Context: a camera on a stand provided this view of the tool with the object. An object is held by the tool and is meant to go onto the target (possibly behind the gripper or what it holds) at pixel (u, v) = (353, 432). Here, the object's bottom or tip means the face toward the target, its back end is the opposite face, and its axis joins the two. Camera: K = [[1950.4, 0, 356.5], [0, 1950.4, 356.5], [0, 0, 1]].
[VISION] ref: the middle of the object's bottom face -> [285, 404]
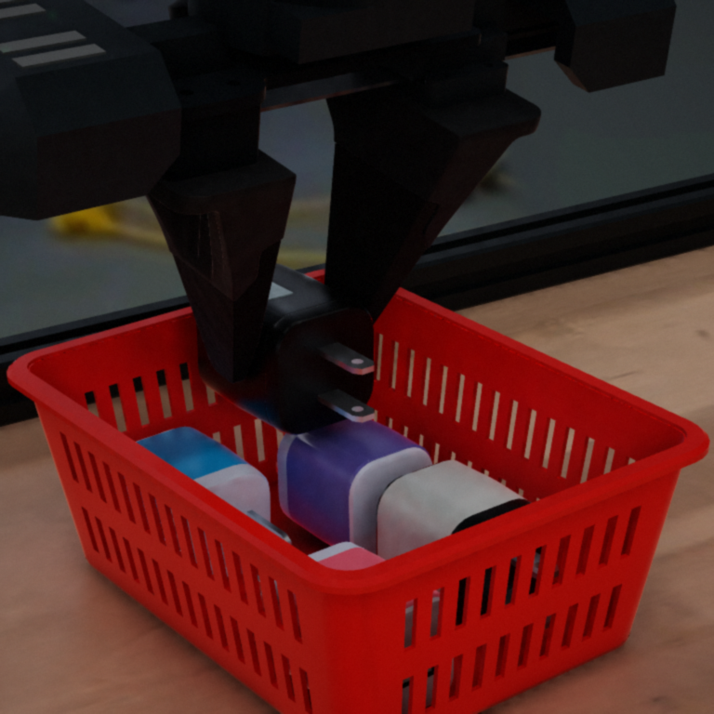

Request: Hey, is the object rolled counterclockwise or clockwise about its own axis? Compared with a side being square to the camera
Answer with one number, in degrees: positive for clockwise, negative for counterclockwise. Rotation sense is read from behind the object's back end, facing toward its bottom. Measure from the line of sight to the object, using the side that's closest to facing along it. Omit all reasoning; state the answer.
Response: -35

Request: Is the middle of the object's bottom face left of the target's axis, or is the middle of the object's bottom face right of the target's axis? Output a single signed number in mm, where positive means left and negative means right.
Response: 17.3

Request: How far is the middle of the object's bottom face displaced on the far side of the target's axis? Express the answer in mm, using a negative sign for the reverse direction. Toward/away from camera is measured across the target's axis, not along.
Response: 11.1

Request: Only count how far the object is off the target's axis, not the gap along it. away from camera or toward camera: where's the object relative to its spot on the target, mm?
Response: away from camera, 11.1 mm
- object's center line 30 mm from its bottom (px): [282, 296]
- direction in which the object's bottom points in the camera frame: [0.00, 0.91, 0.41]
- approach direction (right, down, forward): [0.02, 0.92, 0.40]
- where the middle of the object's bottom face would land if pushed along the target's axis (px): [285, 415]
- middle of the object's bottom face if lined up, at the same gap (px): [353, 421]
